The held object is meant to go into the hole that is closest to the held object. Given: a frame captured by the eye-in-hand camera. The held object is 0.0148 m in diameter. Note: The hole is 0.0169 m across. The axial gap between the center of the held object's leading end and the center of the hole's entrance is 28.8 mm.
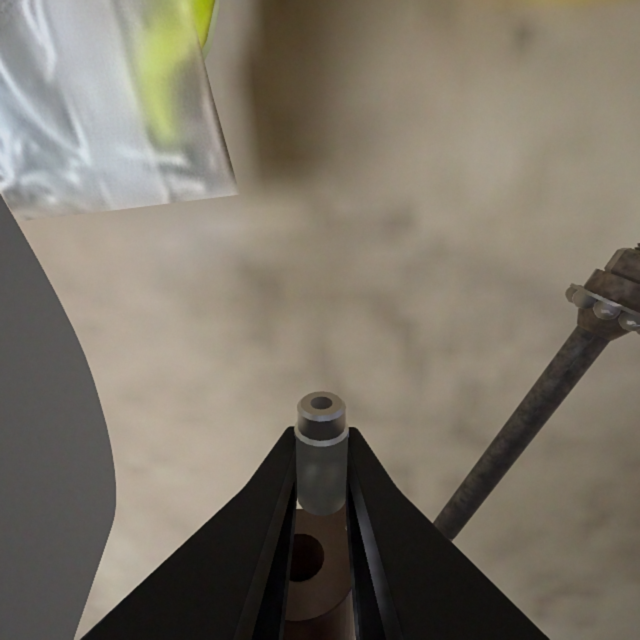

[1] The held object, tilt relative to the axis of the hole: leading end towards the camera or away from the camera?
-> Away
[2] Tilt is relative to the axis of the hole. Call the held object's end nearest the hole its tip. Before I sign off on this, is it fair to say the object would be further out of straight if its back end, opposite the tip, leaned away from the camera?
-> No
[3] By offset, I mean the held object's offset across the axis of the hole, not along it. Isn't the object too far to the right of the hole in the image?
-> Yes
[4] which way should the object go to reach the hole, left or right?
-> left
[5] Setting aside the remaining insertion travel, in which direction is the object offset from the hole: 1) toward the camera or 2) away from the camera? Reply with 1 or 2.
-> 1
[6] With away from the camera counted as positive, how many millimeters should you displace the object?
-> 4 mm
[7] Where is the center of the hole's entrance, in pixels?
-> (299, 556)
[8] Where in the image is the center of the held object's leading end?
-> (321, 498)
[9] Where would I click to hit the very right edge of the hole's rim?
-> (324, 554)
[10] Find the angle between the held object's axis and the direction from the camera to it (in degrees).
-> 42°
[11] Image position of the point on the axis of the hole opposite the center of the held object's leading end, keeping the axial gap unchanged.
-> (296, 488)
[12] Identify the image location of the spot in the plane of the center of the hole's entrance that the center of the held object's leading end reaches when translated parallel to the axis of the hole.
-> (322, 567)
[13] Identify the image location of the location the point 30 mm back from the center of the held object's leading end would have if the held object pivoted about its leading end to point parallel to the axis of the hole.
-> (320, 412)
